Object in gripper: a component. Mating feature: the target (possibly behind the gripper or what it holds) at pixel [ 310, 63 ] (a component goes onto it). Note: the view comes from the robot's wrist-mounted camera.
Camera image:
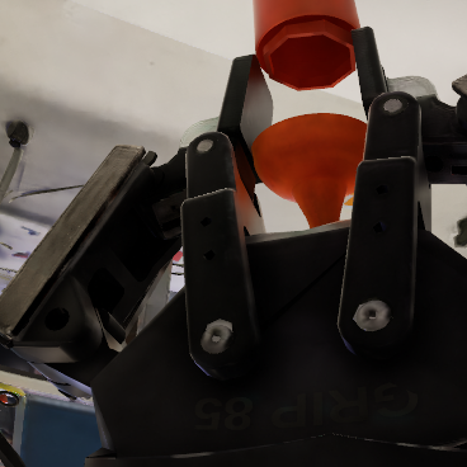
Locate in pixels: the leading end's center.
(315, 149)
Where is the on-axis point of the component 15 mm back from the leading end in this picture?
(318, 197)
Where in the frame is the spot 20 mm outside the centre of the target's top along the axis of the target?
(313, 116)
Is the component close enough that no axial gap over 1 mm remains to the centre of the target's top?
no
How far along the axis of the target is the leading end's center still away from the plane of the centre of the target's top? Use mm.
31 mm
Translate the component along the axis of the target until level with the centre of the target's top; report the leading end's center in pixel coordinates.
(311, 64)
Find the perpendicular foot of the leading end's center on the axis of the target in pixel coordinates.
(314, 148)
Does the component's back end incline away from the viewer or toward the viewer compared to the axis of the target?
toward
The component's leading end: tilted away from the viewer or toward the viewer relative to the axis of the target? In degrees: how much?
3° away
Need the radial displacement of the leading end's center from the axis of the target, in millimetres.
1
